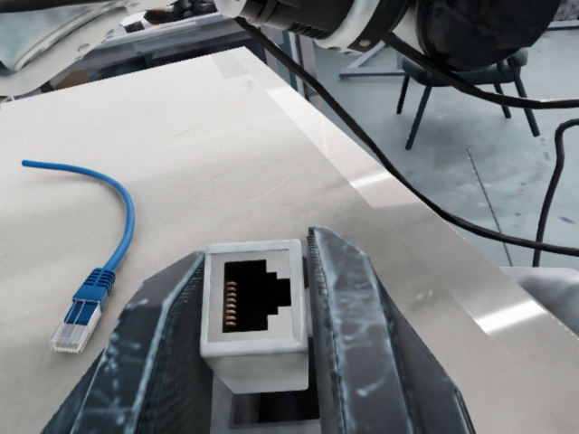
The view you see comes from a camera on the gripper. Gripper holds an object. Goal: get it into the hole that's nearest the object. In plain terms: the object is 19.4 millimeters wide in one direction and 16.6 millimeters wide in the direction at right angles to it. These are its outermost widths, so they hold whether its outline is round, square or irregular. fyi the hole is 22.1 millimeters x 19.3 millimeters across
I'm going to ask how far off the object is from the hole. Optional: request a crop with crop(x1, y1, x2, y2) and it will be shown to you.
crop(100, 74, 460, 434)
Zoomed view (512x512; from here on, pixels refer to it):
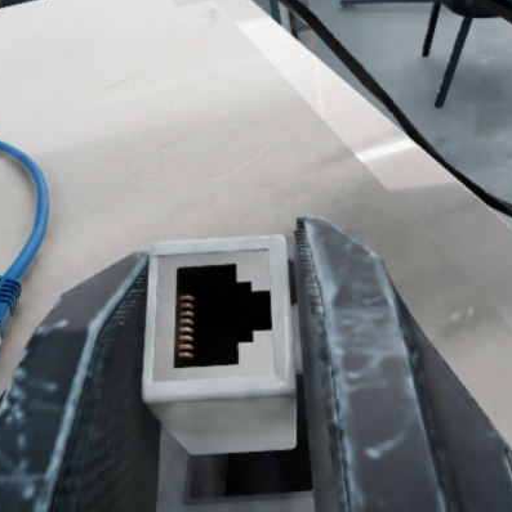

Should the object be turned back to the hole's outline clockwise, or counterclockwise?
clockwise

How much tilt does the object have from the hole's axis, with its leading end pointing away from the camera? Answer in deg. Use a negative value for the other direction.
27

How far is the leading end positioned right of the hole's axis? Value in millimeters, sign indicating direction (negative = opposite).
0

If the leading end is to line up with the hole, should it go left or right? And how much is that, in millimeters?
0 mm

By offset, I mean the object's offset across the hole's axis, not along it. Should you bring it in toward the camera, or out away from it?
In toward the camera

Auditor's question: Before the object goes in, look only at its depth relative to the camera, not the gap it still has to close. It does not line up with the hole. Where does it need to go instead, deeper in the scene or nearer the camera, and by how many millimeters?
Nearer the camera, 3 mm

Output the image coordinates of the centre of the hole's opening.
(254, 430)

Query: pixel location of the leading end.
(241, 389)

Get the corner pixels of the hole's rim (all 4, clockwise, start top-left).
(205, 382), (311, 373), (315, 490), (188, 499)

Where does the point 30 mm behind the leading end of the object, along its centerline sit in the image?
(222, 326)

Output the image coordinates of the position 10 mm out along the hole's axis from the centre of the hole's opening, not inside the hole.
(242, 391)

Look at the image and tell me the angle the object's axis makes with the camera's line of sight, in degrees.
15°

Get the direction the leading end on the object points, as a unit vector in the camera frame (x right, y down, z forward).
[0.04, 0.52, 0.86]

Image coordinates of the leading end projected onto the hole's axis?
(246, 402)

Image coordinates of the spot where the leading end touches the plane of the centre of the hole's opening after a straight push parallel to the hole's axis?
(249, 417)
